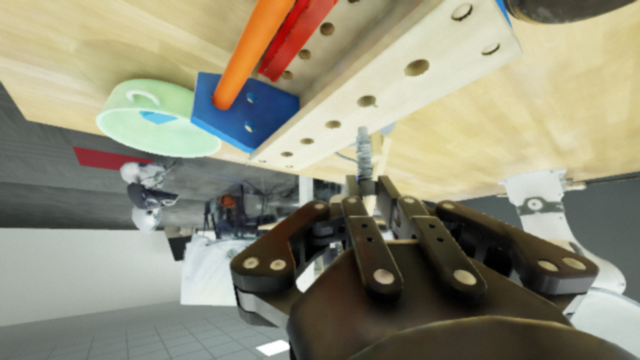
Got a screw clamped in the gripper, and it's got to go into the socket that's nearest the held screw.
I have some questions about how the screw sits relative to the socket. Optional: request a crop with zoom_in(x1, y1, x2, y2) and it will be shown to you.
zoom_in(310, 50, 440, 180)
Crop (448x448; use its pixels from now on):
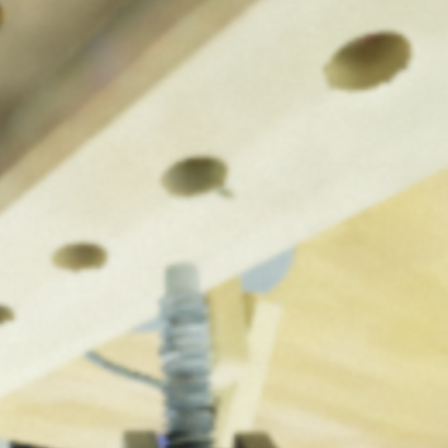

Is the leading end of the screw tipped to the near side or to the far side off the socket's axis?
Near side

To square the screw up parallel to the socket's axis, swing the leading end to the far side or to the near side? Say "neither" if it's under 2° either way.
Far side

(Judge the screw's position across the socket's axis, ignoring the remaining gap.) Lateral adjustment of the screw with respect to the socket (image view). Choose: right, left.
Right

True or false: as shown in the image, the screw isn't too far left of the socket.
False

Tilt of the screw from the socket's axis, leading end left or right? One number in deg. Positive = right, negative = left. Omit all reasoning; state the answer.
3

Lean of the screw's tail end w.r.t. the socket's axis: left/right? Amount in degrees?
3° left

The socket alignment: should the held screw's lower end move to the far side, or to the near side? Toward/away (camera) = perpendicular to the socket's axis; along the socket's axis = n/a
Near side

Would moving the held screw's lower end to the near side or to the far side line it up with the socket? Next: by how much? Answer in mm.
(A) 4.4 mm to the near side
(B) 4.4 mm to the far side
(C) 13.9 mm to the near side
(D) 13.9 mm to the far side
A

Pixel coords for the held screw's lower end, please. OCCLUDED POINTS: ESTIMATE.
[181, 267]

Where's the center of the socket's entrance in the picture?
[194, 178]

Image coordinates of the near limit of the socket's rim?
[193, 157]

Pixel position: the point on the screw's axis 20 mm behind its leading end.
[185, 357]

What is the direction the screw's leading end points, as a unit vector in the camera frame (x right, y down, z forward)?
[-0.03, -0.99, 0.12]

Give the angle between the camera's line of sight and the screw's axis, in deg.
71

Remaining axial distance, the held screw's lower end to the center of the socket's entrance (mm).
18.5 mm

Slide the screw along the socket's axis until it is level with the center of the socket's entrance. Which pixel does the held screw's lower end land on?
[174, 193]
